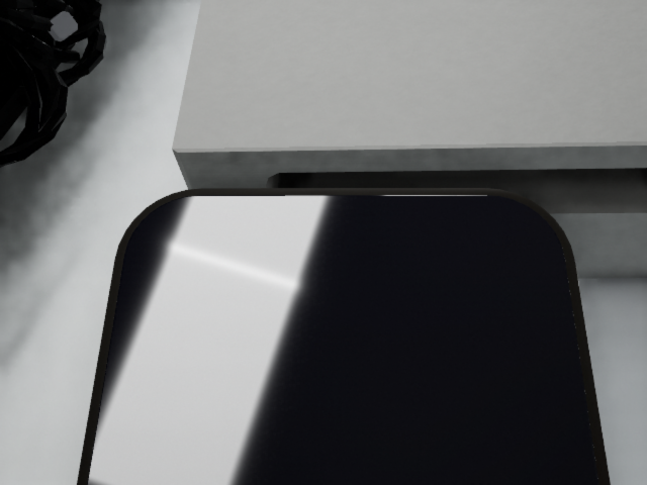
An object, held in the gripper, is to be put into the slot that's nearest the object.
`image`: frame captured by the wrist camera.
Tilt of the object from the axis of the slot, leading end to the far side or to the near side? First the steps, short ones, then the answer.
Leading end at (342, 196)
30 mm back along its center line: (340, 375)
If it were straight, that would be at (340, 367)
The difference has a component of 10.3 px to the far side
At about 2.5 px/mm, that's 10.3 / 2.5 = 4.1 mm
Its tail end leans asin(4.1 / 30) = 8° that way, so its leading end points to the near side
Answer: near side
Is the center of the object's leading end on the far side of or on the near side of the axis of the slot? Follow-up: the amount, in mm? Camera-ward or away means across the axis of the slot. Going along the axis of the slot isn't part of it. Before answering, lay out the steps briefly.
Leading end at (342, 196), slot at (472, 193)
Gap along the axis ≈ 5.9 mm
Pushed straight in, it lands at (342, 169)
Its miss has a component of 34.4 px to the near side
Scale that way ≈ 3.39 px/mm
Offset = 34.4 / 3.39 = 10.1 mm
Answer: near side, 10.1 mm
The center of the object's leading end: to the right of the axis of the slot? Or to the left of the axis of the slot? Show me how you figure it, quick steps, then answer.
Leading end at (342, 196), slot at (472, 193)
Gap along the axis ≈ 5.9 mm
Pushed straight in, it lands at (342, 169)
Its miss has a component of 128.3 px left
Scale that way ≈ 5.68 px/mm
Offset = 128.3 / 5.68 = 22.6 mm
Answer: left
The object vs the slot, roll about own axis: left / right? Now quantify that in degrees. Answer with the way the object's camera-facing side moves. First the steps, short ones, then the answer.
Across its leading end, its midline runs from (173, 196) to (515, 196)
Matched to the slot, that would run from (173, 198) to (515, 195)
So it's rolled about 1° right
Answer: right, 1 degree
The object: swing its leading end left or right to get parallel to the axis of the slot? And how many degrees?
left, 1 degree
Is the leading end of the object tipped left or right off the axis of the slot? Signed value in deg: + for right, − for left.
1
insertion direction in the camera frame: [0.02, -0.85, 0.52]
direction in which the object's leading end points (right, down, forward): [0.02, -0.92, 0.40]
